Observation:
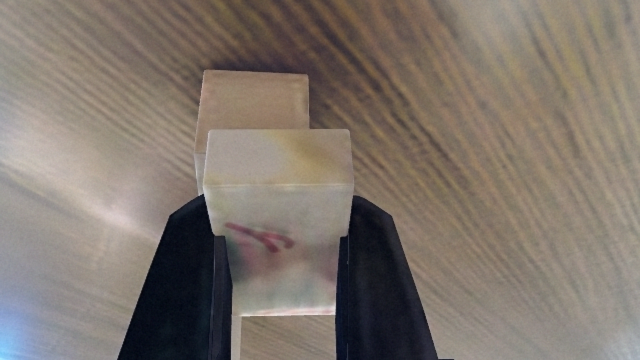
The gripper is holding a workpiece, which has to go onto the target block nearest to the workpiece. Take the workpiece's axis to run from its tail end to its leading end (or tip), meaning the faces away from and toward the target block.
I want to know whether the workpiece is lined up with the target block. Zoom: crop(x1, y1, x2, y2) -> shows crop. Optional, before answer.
crop(130, 0, 490, 360)
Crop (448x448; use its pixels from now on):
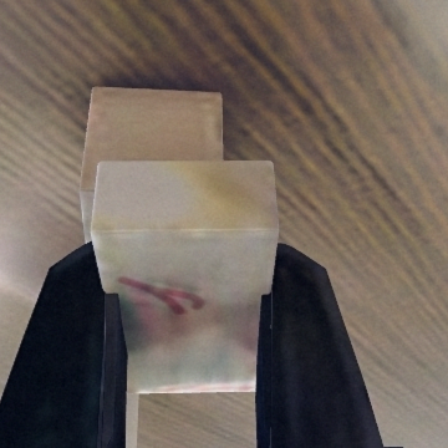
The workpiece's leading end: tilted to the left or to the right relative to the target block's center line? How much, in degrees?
0°
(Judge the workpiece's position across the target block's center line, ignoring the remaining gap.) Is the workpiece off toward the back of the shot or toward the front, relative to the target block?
Toward the front
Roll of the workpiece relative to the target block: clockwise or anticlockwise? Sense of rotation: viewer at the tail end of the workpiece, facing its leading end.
Anticlockwise
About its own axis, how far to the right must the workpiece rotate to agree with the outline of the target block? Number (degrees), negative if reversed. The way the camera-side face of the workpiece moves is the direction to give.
4
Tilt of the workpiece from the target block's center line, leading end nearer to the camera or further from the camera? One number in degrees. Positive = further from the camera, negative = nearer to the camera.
1
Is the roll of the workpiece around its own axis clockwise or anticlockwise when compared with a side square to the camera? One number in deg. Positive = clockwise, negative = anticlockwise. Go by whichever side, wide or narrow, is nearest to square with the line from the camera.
-1
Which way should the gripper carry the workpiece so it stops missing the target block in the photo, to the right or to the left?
It should carry it to the left.
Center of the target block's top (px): [151, 234]
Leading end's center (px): [189, 260]
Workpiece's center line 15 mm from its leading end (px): [189, 327]
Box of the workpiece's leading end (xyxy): [97, 158, 273, 333]
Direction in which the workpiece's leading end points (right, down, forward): [-0.04, -0.80, 0.60]
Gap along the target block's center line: 10.0 mm
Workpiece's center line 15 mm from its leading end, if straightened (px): [188, 328]
